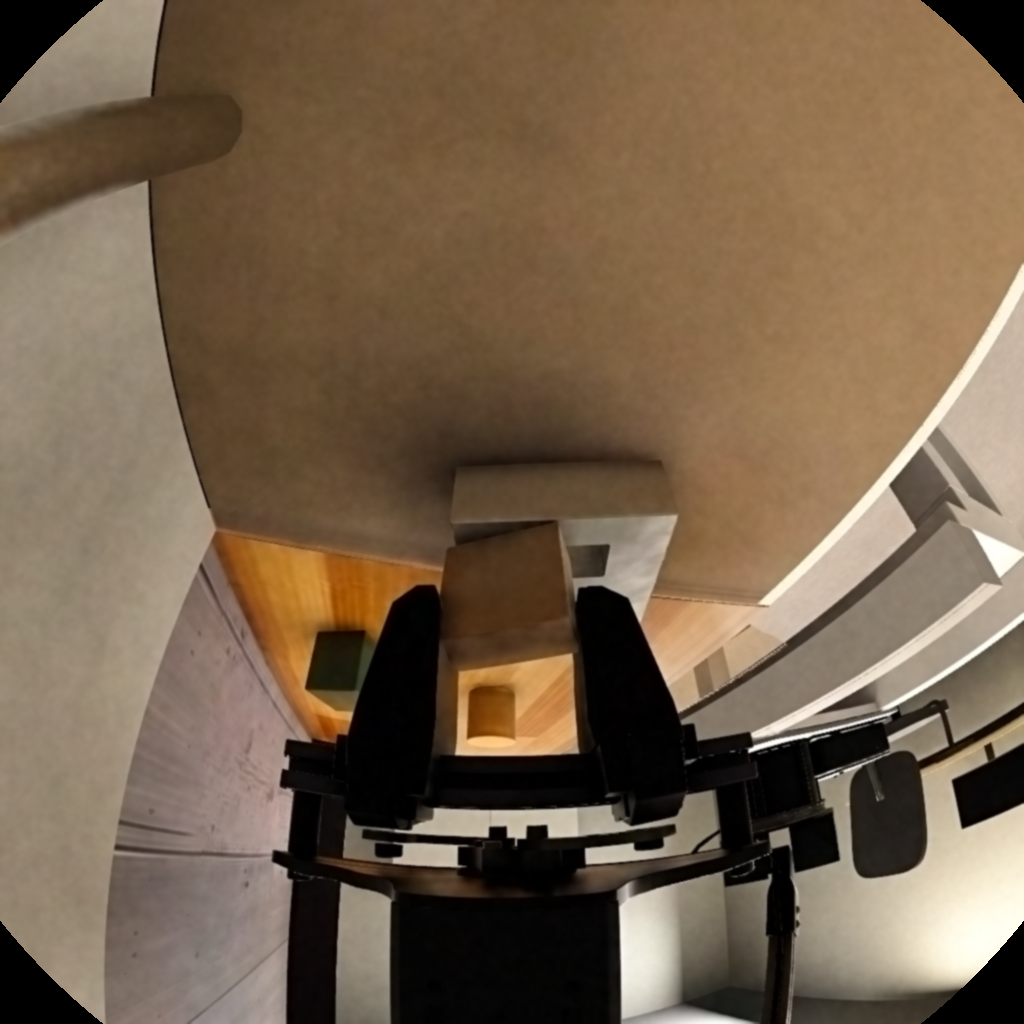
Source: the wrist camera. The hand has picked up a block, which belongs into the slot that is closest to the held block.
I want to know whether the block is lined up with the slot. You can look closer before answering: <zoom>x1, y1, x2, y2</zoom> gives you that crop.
<zoom>260, 400, 650, 790</zoom>
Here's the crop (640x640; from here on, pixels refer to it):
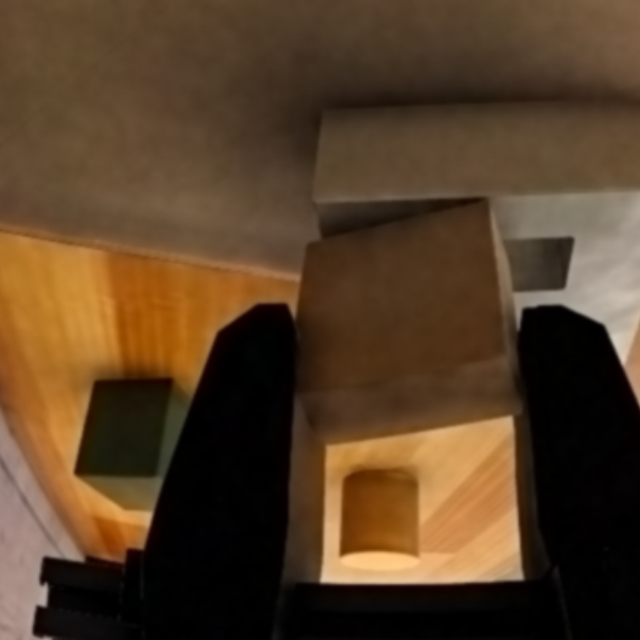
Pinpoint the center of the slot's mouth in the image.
(480,268)
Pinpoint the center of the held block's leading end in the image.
(408,251)
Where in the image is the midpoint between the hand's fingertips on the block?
(414,340)
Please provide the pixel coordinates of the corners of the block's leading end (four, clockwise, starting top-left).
(304,241), (488,197), (509,261), (337,298)
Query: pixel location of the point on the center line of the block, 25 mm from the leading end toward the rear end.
(407,382)
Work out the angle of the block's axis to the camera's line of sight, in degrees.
45 deg
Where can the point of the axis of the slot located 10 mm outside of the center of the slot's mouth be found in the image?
(483,319)
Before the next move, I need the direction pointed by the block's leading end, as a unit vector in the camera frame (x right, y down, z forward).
[0.00, -0.64, 0.77]
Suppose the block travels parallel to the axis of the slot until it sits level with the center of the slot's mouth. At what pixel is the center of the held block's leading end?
(408,242)
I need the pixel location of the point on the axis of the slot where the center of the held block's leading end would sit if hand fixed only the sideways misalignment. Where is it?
(480,277)
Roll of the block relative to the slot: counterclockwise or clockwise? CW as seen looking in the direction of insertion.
Counterclockwise
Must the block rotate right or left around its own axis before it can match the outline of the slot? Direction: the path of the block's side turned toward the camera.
Right
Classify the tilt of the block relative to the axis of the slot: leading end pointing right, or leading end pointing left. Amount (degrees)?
0 deg
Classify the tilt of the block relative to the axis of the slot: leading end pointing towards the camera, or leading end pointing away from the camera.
Away
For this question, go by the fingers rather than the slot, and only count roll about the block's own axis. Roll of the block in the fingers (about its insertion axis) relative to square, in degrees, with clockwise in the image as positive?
-15°
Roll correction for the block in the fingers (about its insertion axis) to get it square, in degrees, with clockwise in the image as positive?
15°
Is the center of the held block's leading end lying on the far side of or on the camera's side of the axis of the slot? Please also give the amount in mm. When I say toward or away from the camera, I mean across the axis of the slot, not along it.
Camera's side, 7.7 mm
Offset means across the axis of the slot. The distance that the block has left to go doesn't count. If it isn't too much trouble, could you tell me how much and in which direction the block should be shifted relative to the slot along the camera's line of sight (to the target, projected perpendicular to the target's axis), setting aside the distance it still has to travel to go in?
7.7 mm away from the camera
